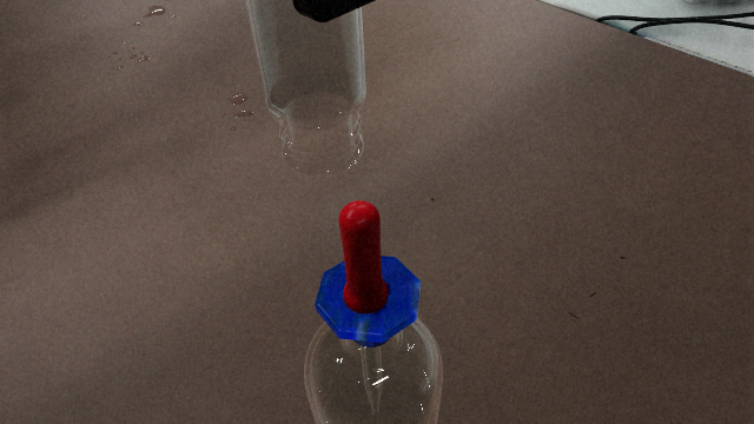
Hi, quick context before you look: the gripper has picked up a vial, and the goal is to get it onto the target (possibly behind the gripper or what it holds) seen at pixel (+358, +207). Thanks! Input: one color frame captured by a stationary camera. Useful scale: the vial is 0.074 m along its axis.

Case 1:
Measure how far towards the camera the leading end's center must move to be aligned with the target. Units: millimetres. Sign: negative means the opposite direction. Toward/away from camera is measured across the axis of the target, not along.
7.0
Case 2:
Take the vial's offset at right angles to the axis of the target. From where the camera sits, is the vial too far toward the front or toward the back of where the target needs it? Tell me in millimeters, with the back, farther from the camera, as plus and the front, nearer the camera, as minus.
+7.0 mm
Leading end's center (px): x=323, y=151
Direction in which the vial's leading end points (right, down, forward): [0.04, 0.72, 0.70]
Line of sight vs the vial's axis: 52°
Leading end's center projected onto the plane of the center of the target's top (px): x=329, y=194
